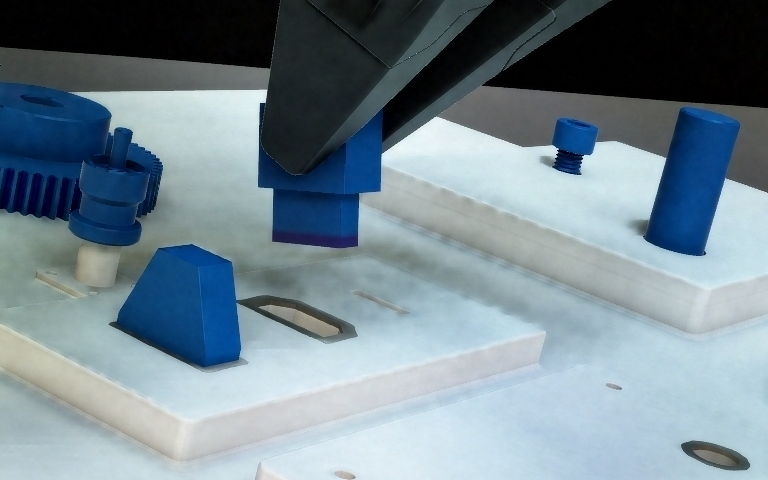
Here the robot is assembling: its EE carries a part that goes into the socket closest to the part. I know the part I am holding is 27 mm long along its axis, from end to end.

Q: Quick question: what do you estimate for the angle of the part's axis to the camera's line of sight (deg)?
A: 84°

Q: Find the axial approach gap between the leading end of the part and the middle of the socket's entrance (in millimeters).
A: 15.3 mm

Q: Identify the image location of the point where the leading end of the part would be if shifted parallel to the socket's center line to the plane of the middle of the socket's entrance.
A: [301, 316]

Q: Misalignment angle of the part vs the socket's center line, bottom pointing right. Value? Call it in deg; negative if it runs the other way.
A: 11

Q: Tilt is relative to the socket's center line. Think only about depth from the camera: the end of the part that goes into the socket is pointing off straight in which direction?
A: Toward the camera

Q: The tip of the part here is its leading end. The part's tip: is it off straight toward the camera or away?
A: Toward, by 9°.

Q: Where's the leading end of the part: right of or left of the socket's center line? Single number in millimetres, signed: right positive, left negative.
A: -0.3
